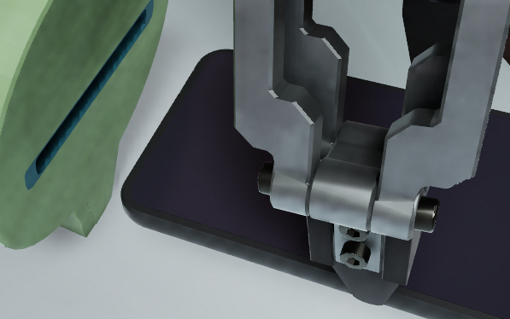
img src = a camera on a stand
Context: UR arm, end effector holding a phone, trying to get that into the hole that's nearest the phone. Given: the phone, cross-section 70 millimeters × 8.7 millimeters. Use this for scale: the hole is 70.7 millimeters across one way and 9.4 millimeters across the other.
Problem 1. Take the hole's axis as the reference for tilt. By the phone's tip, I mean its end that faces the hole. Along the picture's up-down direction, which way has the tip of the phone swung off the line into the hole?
Downward

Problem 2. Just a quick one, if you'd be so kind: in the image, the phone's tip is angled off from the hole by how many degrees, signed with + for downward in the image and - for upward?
+8°

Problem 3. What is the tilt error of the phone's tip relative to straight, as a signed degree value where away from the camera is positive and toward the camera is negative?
+12°

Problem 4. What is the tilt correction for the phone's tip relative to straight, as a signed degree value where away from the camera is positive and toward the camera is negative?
-12°

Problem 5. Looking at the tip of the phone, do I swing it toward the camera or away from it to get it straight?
Toward

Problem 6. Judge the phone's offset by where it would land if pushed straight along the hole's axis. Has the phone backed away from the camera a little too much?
No

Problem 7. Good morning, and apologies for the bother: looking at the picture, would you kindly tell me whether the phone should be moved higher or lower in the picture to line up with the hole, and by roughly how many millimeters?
Higher, by 2 mm
